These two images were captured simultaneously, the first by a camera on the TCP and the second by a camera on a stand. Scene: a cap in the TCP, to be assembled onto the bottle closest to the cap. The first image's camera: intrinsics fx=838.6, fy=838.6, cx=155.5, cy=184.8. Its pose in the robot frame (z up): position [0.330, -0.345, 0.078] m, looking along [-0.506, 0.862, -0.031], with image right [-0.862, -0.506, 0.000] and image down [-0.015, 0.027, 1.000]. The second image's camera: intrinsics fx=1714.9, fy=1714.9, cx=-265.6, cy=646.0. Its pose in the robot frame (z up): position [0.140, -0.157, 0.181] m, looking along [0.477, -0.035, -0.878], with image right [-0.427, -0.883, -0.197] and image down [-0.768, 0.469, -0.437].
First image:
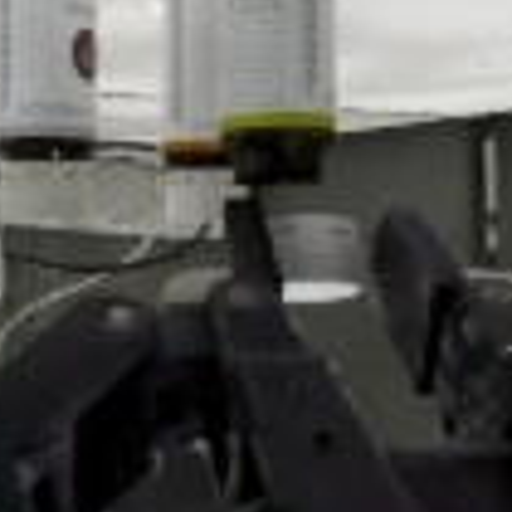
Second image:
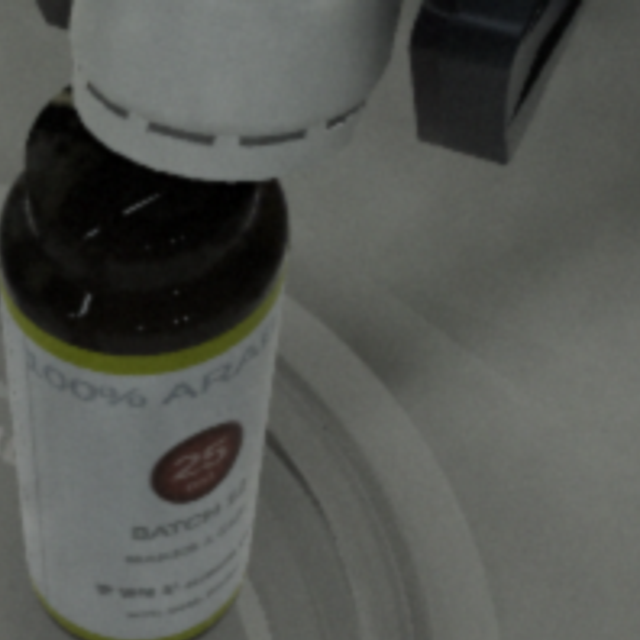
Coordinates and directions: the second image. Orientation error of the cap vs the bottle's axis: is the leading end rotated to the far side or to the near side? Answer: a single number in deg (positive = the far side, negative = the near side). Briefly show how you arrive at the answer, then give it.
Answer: If it were straight, the cap would be seen about 43° from end-on
It's seen about 58° from end-on
Its rear end leans 58 - 43 = 15° to the far side, so its leading end points to the near side
Answer: -15

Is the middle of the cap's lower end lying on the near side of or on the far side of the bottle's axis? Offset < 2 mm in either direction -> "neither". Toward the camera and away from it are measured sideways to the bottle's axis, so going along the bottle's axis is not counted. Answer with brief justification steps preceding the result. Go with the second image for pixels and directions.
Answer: The second image: leading end at (215, 98), bottle at (141, 148)
The first image: leading end at (306, 227), bottle at (276, 184)
Let g be the gap along the axis, d the offset away from the second image's camera, and s the offset to the right in the second image
s ≈ 5.3 mm
In the second image it looks 3.2 mm out along the axis: 0.66 g + 0.75 d - 0.02 s = 3.2
In the first image it looks 9.0 mm out along the axis: 1.0 g - 0.03 d - 0.01 s = 9.0
Solving: g = 8.9 mm, d = -3.5 mm
Answer: near side

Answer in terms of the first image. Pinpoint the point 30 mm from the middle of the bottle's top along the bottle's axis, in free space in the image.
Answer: (277, 330)

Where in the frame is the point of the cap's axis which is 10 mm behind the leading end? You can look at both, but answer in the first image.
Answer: (308, 275)

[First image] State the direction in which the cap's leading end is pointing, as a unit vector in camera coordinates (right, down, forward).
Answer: [0.01, -0.95, 0.31]

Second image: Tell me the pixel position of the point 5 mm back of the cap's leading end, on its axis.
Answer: (227, 35)

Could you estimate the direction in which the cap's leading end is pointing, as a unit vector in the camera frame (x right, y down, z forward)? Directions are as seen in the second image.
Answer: [0.04, 0.64, 0.76]

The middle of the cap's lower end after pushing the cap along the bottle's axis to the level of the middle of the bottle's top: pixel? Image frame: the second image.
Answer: (210, 181)

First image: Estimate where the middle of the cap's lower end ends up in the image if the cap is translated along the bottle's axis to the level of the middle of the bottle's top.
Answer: (306, 184)

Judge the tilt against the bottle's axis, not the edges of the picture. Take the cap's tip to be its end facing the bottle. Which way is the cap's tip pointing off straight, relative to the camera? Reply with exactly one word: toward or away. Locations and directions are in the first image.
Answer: away

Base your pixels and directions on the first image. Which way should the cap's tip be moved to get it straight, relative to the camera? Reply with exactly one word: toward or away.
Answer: toward
